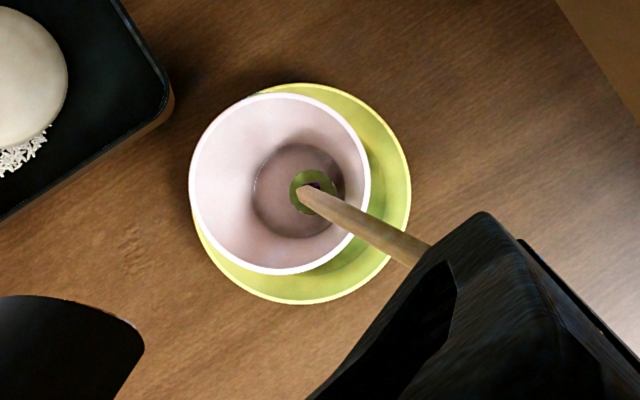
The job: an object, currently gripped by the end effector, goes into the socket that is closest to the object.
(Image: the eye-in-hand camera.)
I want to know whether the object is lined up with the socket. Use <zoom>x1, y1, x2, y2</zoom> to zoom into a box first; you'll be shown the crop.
<zoom>250, 140, 350, 240</zoom>
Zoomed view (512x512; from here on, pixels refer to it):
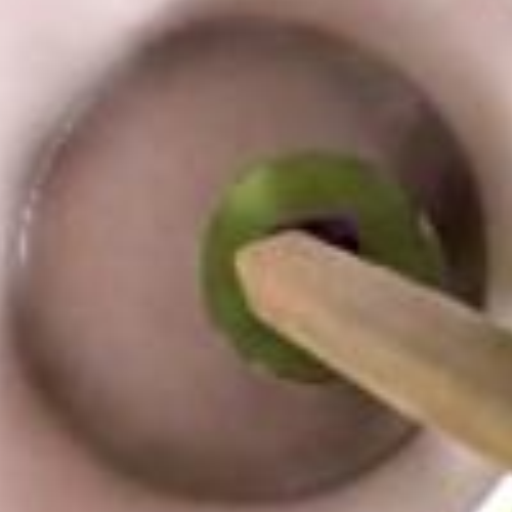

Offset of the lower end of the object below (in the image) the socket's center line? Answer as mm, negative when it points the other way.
0.9

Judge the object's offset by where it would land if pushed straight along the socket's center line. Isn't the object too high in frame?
No

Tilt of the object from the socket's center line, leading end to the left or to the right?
Left

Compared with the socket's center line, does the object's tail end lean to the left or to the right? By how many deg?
Right, 14°

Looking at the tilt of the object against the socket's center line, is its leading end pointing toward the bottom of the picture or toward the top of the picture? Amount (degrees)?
Up, 7°

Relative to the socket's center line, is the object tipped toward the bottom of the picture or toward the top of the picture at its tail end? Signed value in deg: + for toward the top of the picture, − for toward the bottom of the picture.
-7

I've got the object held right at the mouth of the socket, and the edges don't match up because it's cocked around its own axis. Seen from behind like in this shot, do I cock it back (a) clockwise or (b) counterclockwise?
a

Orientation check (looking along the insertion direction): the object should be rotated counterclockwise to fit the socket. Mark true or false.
False
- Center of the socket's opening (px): [314, 266]
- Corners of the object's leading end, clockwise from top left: [229, 250], [298, 225], [323, 295], [253, 320]
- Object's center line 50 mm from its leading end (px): [365, 321]
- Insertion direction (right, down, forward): [0.07, 0.04, 1.00]
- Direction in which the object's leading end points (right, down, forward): [-0.17, -0.09, 0.98]
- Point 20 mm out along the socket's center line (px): [295, 253]

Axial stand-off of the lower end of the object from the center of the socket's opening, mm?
Hard to tell from nearly end-on: about 0 to 25 mm. A side view would settle it.
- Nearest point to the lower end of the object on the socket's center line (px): [310, 263]
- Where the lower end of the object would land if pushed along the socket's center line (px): [281, 276]
